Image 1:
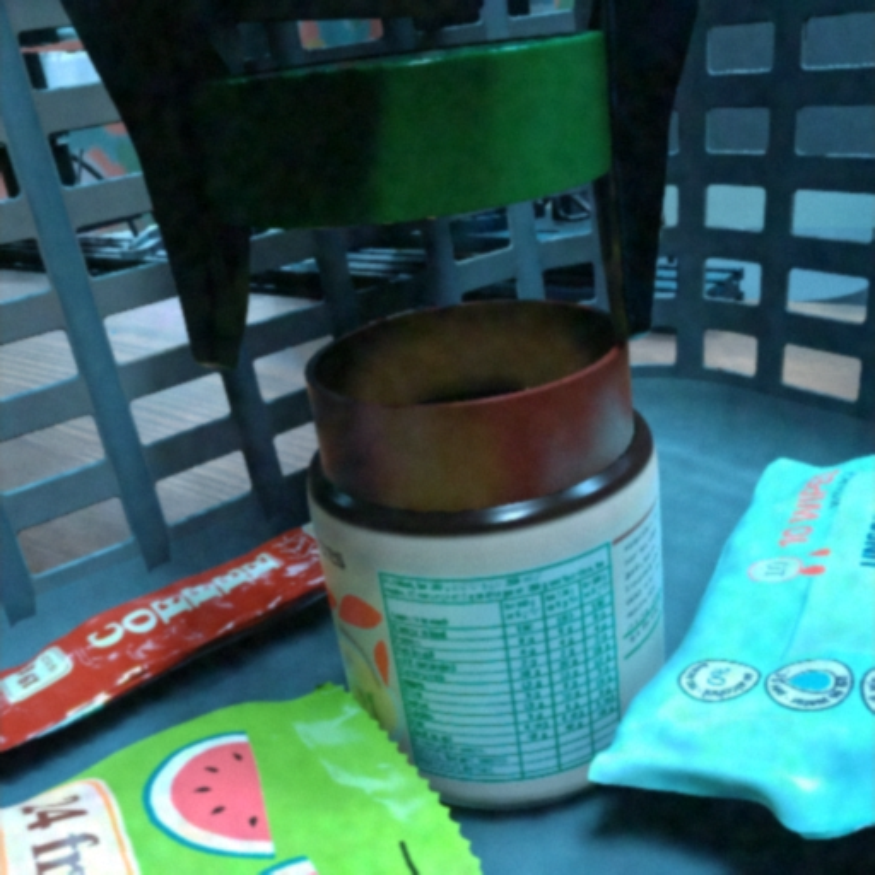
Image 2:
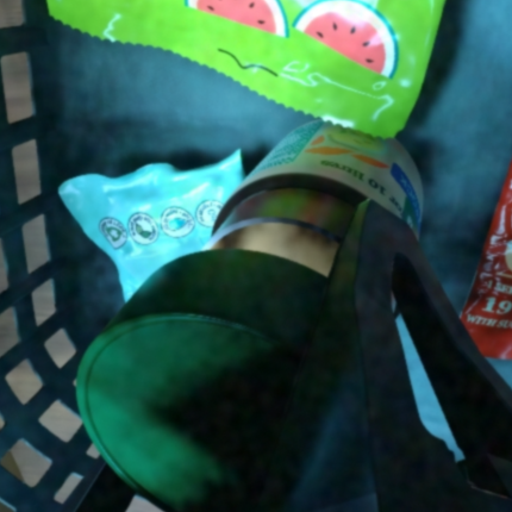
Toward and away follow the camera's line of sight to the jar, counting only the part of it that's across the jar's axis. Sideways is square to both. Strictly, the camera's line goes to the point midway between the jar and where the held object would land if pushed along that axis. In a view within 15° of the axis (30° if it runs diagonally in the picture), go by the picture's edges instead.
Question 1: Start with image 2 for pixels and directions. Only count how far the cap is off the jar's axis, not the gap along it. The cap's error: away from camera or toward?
Toward the camera.

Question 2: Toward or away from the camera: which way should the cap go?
Away from the camera

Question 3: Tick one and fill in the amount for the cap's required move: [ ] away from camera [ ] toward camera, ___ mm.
Away from camera, 5.5 mm

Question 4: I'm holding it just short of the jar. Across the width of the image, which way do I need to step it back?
To the left.

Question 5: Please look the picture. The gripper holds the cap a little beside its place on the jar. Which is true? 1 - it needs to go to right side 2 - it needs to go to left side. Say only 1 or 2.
2

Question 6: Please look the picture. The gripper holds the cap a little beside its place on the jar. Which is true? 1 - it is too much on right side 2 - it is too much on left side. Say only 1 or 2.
1
